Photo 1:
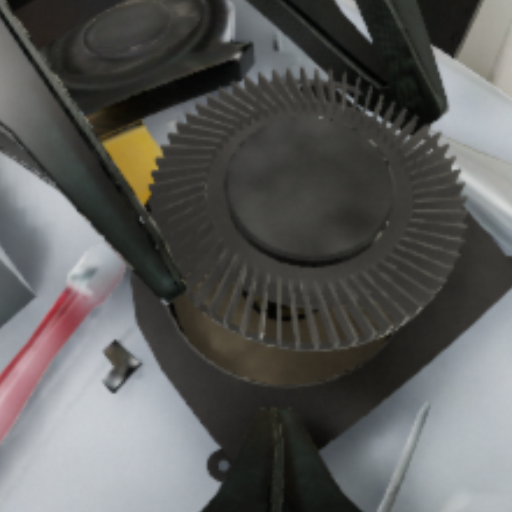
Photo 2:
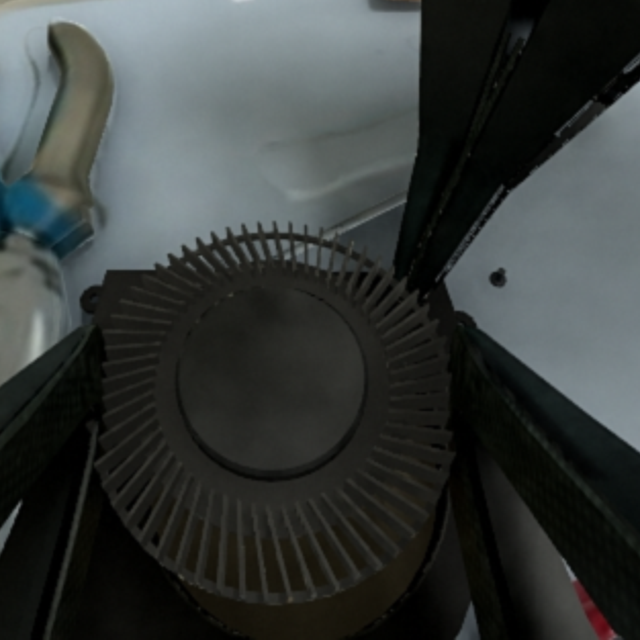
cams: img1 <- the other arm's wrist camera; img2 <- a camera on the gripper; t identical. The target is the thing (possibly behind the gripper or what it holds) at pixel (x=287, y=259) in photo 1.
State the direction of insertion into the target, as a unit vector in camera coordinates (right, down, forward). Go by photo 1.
[0.06, 0.41, 0.91]
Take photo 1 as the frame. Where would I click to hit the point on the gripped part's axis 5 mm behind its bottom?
[310, 180]
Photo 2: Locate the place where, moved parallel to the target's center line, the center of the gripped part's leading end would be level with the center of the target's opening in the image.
[277, 433]
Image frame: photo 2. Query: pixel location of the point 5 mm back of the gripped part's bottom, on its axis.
[271, 369]
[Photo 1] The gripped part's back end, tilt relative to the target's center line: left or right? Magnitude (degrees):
1° right
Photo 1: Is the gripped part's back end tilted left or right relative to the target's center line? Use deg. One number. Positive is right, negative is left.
1
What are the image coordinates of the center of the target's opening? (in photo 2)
[291, 448]
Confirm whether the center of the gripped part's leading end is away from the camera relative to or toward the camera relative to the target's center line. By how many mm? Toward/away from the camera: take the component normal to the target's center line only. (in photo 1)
0.1 mm toward
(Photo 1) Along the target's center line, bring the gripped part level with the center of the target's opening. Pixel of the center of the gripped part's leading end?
[303, 260]
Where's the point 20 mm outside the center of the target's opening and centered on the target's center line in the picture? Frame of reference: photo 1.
[288, 216]
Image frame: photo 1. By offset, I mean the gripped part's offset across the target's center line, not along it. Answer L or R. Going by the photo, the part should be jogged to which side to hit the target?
L
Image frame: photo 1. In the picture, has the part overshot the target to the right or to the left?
It has overshot to the right.
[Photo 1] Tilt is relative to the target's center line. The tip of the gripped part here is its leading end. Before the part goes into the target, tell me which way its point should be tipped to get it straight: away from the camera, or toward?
Toward
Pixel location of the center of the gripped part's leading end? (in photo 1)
[309, 195]
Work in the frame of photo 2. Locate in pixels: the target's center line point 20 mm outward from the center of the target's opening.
[289, 415]
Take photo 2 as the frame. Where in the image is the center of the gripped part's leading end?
[271, 381]
